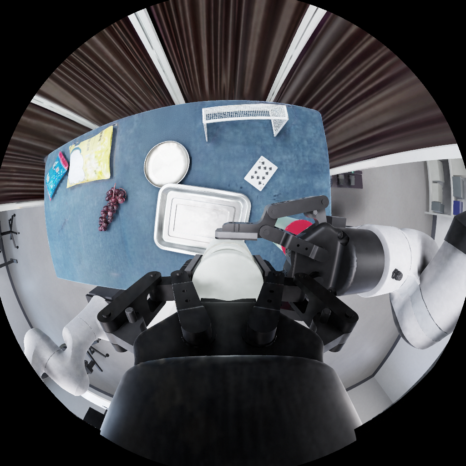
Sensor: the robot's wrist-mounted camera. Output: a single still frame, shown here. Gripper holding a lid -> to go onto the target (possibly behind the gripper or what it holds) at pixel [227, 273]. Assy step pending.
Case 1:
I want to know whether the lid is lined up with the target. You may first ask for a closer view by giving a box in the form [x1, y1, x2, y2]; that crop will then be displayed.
[160, 210, 280, 330]
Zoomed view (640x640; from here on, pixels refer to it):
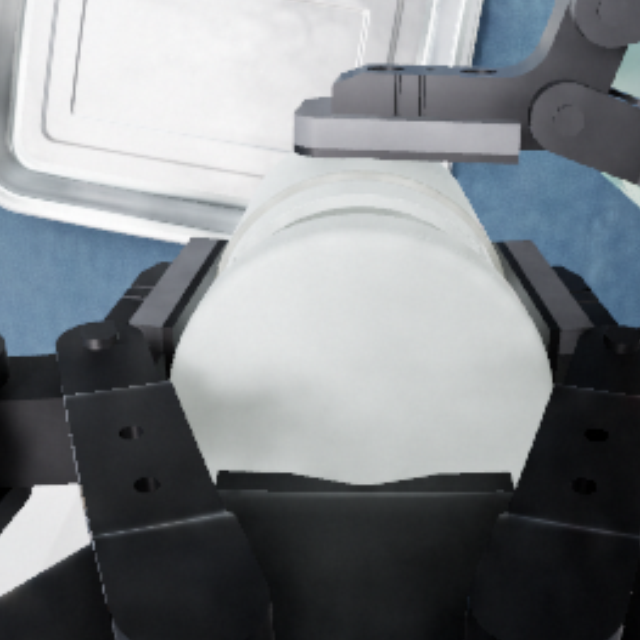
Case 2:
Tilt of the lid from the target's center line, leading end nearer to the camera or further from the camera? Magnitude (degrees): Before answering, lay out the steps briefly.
Leading end at (361,389)
10 mm back along its center line: (361,417)
If it were straight, that would be at (361,423)
The difference has a component of 5.1 px nearer to the camera
At about 6.29 px/mm, that's 5.1 / 6.29 = 0.8 mm
Its rear end leans asin(0.8 / 10) = 5° that way, so its leading end points further from the camera
Answer: further, 5°
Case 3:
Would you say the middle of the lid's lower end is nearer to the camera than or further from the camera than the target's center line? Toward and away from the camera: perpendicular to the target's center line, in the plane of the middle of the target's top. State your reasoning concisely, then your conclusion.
Leading end at (361,389), target at (360,339)
Gap along the axis ≈ 5.4 mm
Pushed straight on, it lands at (360,373)
Its miss has a component of 33.7 px further from the camera
Scale that way ≈ 5.92 px/mm
Offset = 33.7 / 5.92 = 5.7 mm
Answer: further
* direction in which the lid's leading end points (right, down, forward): [-0.03, -0.10, 0.99]
